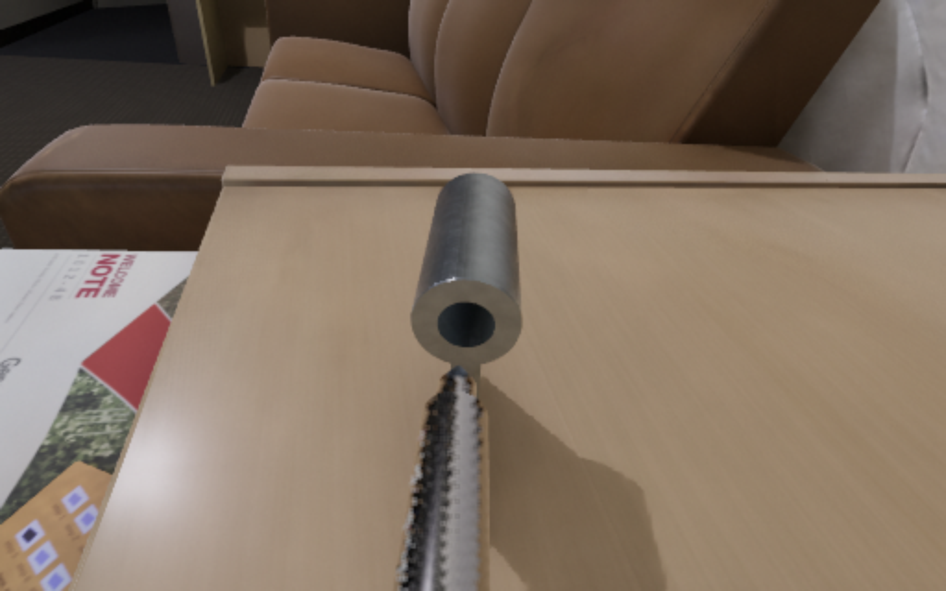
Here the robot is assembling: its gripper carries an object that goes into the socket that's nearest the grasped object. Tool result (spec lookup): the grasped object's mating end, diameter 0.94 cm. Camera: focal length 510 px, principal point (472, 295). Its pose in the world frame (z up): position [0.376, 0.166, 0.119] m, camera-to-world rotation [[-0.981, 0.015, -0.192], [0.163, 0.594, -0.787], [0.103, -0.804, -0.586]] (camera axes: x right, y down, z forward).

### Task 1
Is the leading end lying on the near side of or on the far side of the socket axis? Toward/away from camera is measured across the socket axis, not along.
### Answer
Near side

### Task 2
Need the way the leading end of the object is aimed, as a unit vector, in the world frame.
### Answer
[-0.20, -0.97, -0.16]

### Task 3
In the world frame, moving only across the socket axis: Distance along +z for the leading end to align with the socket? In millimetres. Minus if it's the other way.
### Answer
-3

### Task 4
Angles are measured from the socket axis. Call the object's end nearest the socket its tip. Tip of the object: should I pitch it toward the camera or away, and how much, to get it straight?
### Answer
Toward, 9°

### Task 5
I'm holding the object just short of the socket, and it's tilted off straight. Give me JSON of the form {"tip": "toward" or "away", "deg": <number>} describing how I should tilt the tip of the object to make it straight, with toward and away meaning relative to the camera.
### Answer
{"tip": "toward", "deg": 9}

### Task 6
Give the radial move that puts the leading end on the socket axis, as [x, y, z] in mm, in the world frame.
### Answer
[-0.8, 0.2, -2.9]

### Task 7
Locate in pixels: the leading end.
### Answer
(458, 368)

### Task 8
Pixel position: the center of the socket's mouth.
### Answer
(466, 325)

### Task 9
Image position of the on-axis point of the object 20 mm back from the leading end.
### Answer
(451, 459)

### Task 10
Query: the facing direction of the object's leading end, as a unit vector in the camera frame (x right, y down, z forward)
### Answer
[0.02, -0.45, 0.89]

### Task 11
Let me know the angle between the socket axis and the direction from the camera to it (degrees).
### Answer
39

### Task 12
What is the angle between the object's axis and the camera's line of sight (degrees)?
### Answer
35

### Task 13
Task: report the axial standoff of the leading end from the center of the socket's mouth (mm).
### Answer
15

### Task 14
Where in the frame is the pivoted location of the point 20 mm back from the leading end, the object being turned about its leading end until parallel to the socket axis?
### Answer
(448, 476)

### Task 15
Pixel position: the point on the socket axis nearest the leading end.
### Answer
(461, 381)

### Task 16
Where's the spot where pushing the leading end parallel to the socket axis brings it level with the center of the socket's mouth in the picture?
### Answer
(463, 312)
